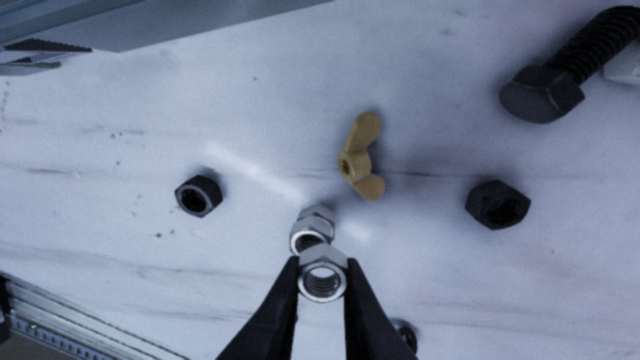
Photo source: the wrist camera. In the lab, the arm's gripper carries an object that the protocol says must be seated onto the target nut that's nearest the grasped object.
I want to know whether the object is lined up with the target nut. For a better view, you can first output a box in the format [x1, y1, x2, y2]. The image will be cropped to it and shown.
[260, 180, 400, 320]
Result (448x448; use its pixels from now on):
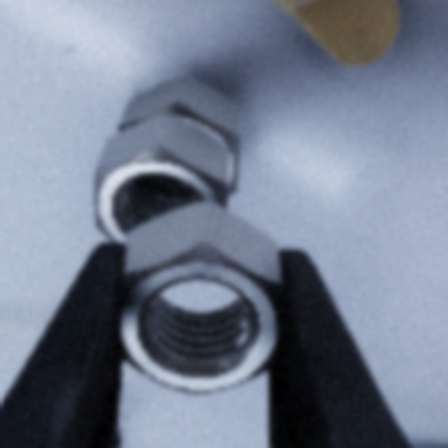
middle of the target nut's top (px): (157, 212)
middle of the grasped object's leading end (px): (200, 269)
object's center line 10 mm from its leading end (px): (199, 317)
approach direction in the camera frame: [0.12, -0.40, 0.91]
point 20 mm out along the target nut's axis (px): (135, 306)
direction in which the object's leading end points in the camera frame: [0.03, -0.29, 0.96]
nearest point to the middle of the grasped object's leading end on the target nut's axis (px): (145, 266)
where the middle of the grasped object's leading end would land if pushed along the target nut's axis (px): (207, 214)

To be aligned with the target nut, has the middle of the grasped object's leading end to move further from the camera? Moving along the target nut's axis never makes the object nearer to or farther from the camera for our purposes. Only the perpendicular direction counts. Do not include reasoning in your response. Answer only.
yes

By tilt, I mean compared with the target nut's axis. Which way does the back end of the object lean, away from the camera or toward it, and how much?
Toward the camera, 7.7 degrees.

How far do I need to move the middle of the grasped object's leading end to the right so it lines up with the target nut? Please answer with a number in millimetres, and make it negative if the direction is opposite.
-8.6

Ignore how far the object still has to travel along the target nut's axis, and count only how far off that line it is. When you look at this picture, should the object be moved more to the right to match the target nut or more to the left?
left
